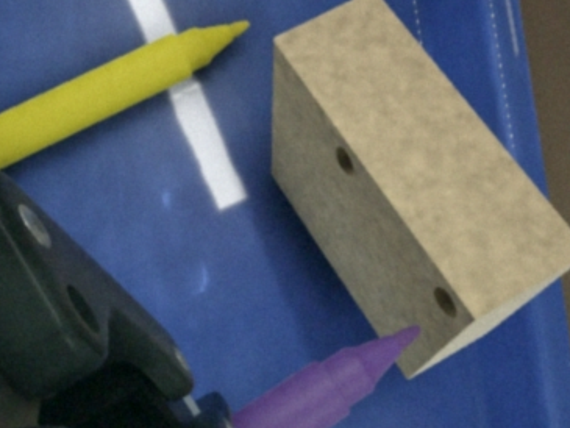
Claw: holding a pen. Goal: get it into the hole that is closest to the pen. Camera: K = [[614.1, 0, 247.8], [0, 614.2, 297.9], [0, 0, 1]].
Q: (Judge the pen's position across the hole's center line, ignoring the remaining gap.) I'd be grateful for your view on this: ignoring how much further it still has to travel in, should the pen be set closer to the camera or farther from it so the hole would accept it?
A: closer

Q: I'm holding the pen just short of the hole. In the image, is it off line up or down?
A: down

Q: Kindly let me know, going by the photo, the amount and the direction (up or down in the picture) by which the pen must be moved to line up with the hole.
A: Up, 2.1 mm

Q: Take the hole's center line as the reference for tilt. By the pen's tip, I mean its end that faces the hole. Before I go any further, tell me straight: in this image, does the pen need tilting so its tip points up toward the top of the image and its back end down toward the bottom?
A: No

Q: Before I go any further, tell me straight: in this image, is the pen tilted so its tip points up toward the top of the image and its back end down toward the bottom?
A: Yes
